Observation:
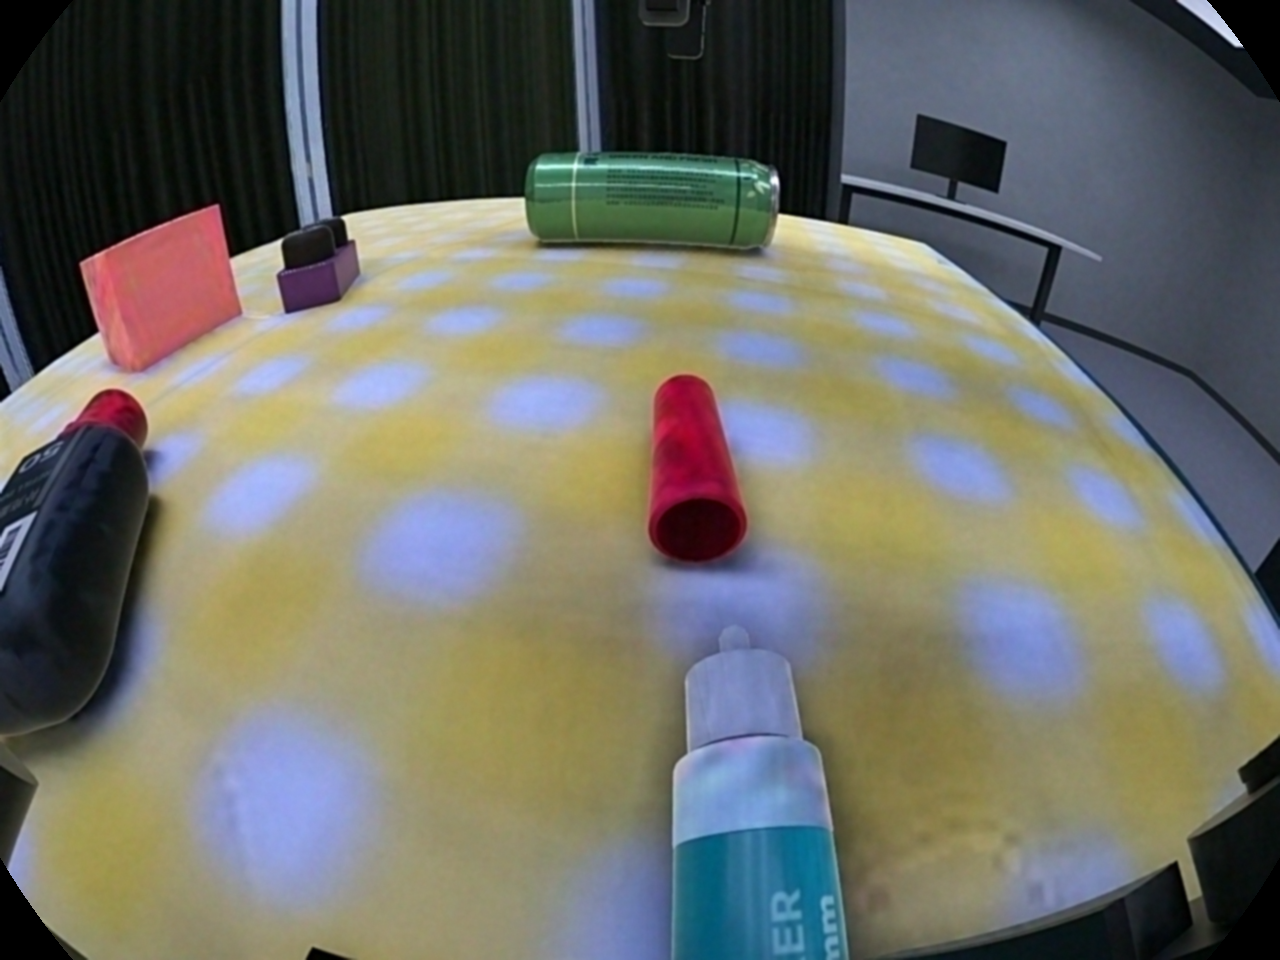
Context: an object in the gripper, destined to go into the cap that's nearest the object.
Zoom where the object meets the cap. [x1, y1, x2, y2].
[330, 250, 1040, 960]
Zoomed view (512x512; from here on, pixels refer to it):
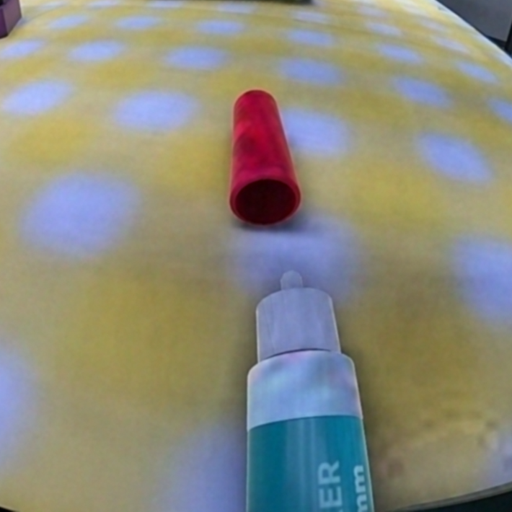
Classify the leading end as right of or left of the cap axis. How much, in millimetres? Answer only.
Right, 3.2 mm
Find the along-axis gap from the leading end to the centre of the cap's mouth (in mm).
22.9 mm
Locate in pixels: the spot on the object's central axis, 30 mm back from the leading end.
(307, 446)
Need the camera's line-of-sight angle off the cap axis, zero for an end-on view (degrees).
44°
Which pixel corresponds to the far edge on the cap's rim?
(268, 222)
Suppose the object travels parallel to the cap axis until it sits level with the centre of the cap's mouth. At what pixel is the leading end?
(277, 186)
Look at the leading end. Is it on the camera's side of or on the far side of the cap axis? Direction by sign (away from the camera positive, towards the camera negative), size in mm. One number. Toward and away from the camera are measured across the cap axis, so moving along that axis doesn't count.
-4.3
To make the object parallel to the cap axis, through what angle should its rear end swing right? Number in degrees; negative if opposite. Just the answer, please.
1
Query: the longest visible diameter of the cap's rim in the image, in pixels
61 px
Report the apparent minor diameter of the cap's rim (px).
44 px
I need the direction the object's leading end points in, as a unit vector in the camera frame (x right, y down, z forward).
[0.02, -0.61, 0.79]
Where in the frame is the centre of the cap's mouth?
(265, 202)
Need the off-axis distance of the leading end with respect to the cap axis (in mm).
5.3 mm
